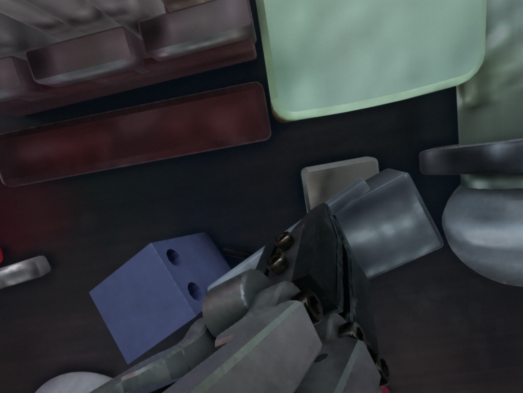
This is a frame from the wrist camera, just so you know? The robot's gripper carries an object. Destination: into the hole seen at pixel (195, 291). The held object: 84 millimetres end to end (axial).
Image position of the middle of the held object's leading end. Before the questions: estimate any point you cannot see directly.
(211, 292)

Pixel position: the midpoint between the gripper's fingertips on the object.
(322, 207)

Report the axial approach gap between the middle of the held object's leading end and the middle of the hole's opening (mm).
2.3 mm

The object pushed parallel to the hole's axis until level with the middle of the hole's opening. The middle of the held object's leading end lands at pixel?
(207, 295)

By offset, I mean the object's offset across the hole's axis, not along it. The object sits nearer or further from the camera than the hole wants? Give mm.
Further, 7.1 mm.

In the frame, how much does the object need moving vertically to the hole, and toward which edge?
4.8 mm, toward the top edge

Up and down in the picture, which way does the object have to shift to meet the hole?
Up

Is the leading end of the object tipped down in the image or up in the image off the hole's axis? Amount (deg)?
0°

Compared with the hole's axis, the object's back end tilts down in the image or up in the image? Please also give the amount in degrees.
0°
